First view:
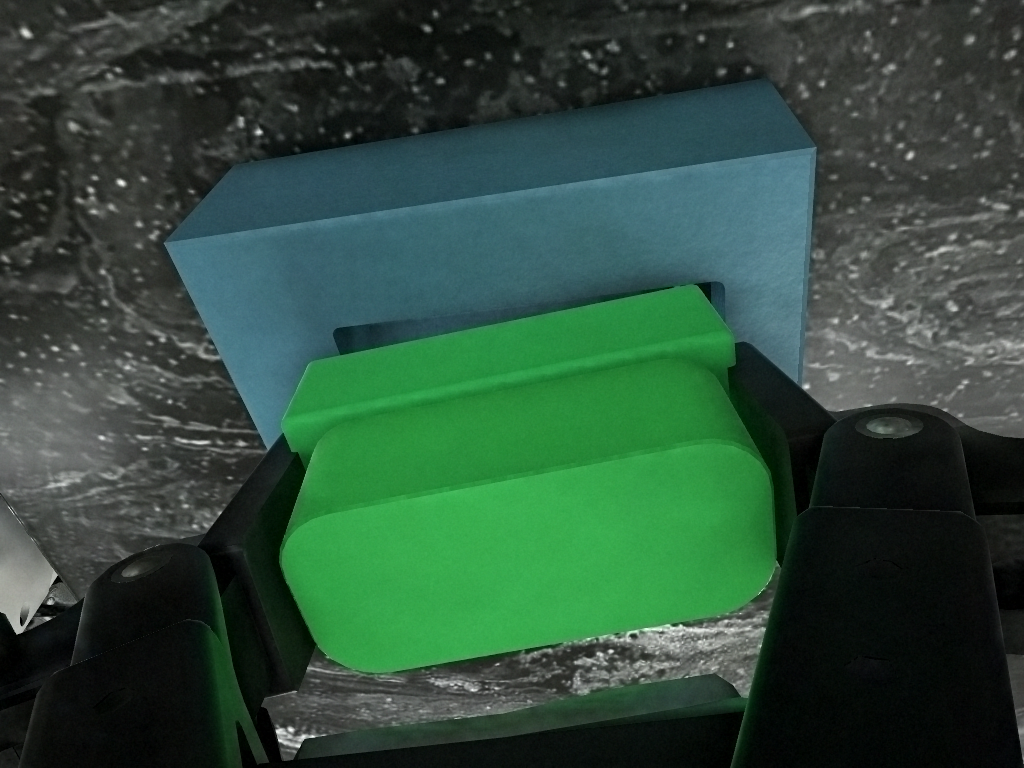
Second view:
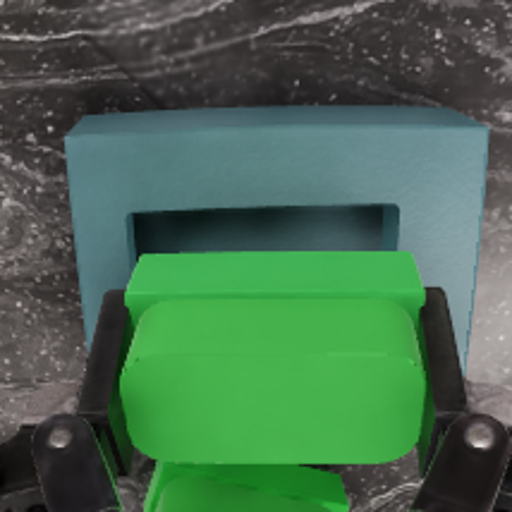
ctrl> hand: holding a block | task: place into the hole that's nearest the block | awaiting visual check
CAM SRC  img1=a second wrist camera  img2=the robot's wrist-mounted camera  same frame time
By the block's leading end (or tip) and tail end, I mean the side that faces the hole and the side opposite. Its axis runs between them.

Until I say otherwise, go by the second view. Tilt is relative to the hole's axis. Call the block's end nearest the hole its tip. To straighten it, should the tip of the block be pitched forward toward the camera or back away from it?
The tip should be pitched back away from the camera.
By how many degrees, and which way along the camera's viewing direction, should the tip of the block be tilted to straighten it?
6° away from the camera
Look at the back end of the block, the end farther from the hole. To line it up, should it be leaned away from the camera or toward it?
Toward it
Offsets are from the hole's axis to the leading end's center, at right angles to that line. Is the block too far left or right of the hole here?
right
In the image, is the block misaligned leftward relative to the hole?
No
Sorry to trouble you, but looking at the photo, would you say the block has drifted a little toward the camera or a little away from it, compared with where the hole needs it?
away
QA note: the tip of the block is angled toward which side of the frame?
Right
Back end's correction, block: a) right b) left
a
